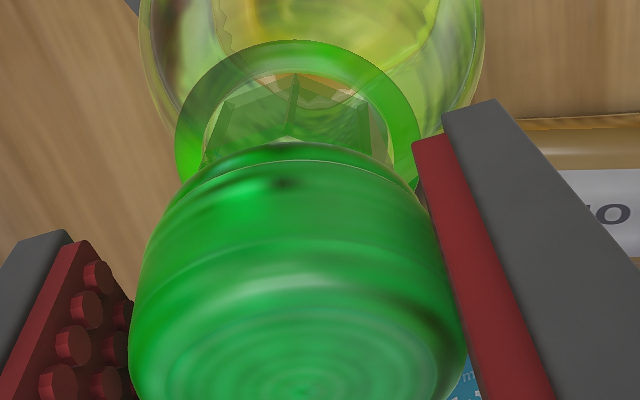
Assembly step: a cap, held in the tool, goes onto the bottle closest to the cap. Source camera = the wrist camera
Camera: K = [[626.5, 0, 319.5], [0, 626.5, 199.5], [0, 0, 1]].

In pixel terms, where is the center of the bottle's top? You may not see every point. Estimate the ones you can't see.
(290, 222)
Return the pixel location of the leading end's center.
(293, 247)
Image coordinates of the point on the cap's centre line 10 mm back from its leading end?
(298, 324)
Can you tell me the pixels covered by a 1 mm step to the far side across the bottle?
7.3
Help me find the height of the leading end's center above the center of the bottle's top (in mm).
5
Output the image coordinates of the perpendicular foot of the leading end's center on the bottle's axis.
(287, 247)
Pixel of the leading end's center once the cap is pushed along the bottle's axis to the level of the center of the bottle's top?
(296, 222)
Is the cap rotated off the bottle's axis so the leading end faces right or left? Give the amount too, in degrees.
7° left
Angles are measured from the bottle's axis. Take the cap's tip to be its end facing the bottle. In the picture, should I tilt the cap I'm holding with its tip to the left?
No
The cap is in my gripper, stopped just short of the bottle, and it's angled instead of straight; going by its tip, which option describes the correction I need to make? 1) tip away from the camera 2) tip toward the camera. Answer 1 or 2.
1
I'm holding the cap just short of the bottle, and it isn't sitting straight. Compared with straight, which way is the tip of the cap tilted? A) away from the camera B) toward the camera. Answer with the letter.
B
